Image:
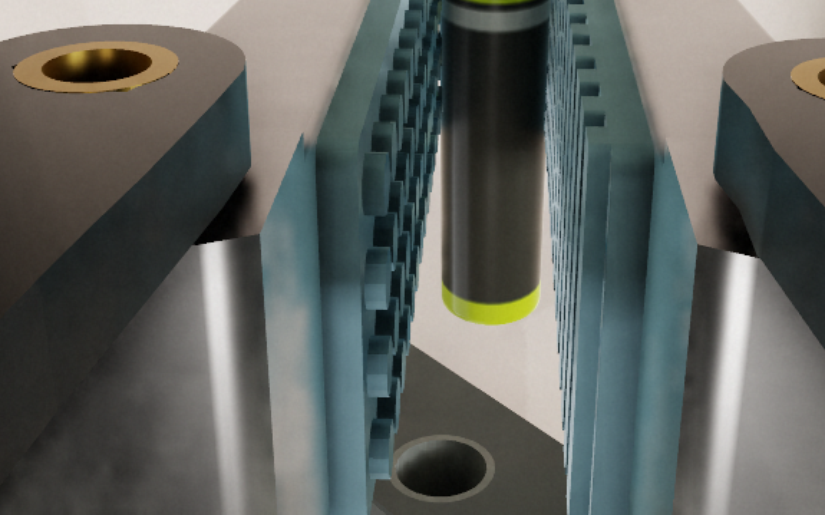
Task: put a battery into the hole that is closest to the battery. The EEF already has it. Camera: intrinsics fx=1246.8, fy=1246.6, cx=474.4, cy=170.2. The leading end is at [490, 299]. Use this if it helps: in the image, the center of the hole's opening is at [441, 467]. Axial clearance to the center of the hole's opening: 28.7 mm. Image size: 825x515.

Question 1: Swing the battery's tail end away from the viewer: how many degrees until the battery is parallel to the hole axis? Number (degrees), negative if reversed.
7
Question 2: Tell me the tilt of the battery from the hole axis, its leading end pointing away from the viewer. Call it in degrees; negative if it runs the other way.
7
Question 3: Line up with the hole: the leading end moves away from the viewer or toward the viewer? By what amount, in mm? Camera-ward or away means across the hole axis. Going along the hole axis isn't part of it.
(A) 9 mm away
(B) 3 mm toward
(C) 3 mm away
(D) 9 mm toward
A
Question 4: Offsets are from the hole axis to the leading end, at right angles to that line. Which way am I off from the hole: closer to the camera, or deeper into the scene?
Closer to the camera.
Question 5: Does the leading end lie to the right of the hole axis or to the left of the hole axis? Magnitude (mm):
Right, 6 mm
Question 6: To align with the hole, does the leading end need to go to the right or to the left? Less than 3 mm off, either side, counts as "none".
Left
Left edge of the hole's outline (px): [395, 467]
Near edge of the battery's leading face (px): [491, 330]
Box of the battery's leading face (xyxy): [441, 270, 540, 329]
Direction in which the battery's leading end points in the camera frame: [-0.01, 0.86, 0.51]
